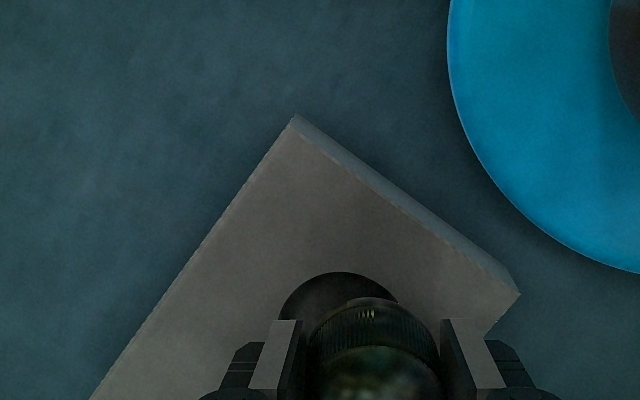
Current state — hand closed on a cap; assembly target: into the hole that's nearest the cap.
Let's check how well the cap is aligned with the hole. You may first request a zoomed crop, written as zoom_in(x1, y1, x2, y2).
zoom_in(160, 30, 530, 400)
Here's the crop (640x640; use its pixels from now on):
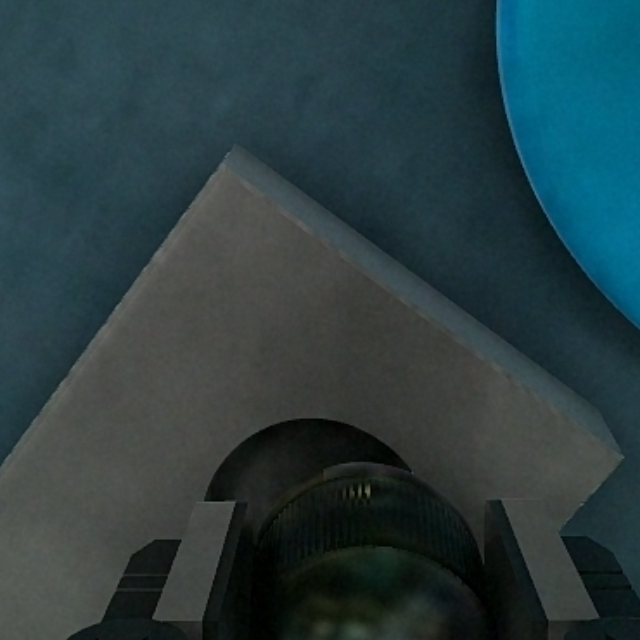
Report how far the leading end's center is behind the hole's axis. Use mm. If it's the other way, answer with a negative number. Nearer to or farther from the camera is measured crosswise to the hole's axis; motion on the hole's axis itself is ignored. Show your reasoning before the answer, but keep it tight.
Leading end at [366, 565], hole at [316, 530]
Gap along the axis ≈ 10.0 mm
Pushed straight in, it lands at [366, 531]
Its miss has a component of 0.7 px toward the viewer
Scale that way ≈ 6.61 px/mm
Offset = 0.7 / 6.61 = 0.1 mm
Answer: -0.1
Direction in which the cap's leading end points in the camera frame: [0.05, -0.30, 0.95]
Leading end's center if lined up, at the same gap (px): [314, 565]
